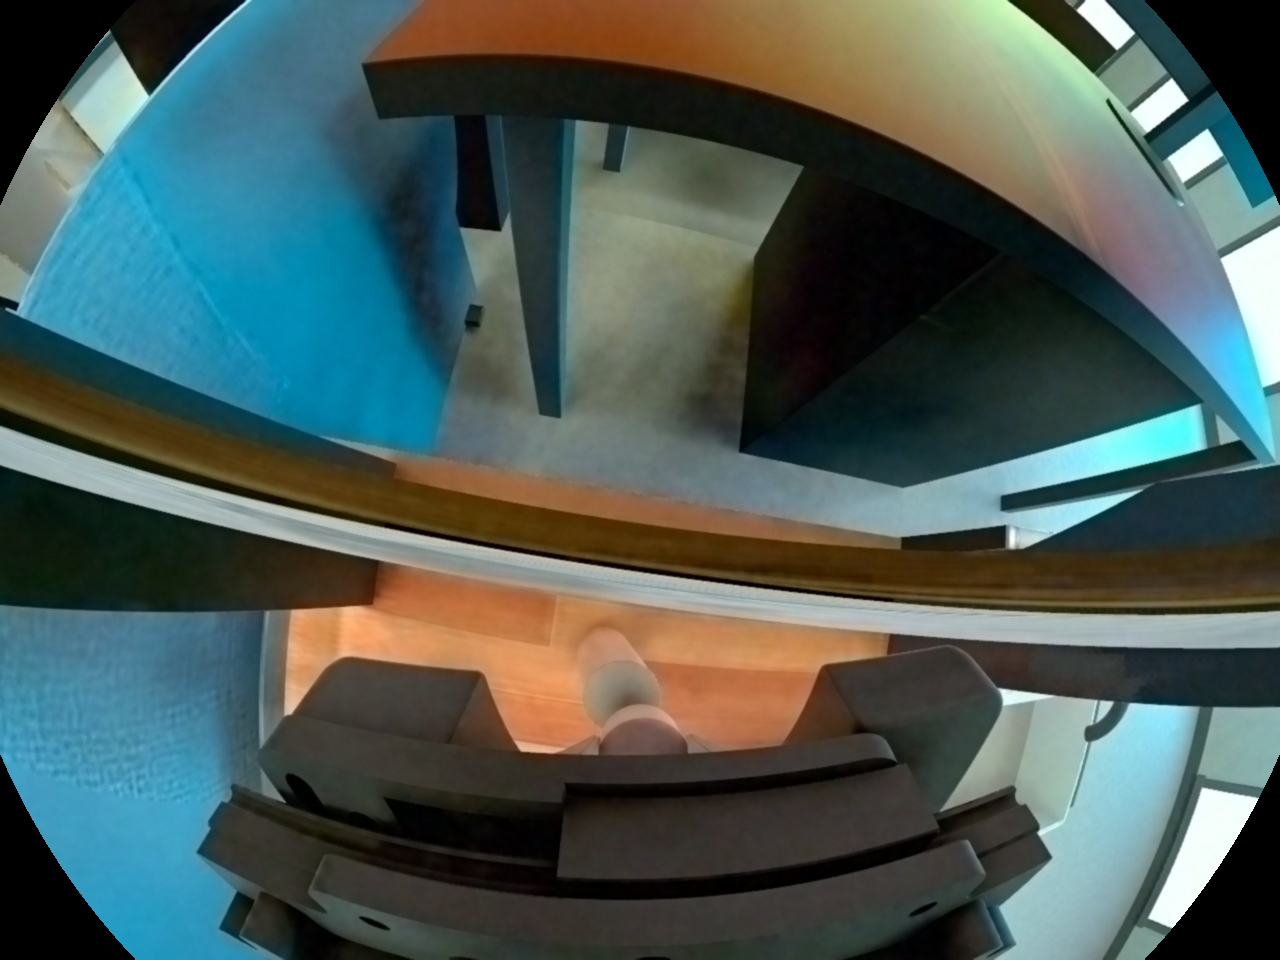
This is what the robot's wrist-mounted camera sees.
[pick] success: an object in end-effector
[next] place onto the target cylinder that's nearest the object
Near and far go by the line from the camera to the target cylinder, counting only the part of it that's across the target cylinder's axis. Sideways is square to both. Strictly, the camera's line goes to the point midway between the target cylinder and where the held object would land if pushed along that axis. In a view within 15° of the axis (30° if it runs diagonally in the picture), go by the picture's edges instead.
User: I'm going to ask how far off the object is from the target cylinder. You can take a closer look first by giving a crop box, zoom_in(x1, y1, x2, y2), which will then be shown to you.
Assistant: zoom_in(500, 630, 770, 900)
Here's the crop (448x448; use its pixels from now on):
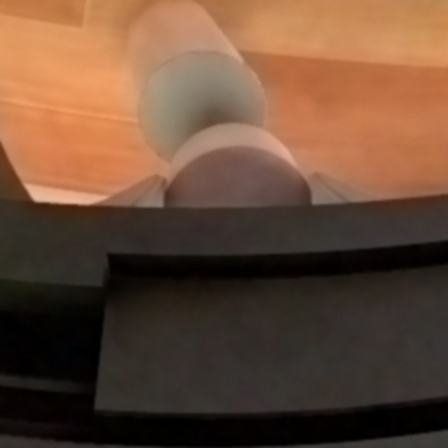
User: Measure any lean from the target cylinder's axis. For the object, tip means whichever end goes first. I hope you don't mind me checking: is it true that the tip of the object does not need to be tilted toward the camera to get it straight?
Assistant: No
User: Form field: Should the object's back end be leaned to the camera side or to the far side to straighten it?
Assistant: The back end should be leaned 11° to the far side.
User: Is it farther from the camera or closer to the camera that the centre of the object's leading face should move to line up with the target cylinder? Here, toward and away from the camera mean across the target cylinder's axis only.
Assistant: Closer
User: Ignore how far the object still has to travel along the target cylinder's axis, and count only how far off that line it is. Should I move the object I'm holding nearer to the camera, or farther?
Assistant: I should move it nearer.
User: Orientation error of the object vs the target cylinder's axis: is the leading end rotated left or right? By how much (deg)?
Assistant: 3° right
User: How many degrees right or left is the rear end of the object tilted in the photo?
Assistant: 3° left.
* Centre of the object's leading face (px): (232, 185)
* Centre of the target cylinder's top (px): (202, 112)
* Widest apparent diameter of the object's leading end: 131 px
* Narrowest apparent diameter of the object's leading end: 121 px
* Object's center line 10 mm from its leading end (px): (234, 195)
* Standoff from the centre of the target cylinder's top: 9.3 mm
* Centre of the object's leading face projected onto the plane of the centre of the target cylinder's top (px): (226, 170)
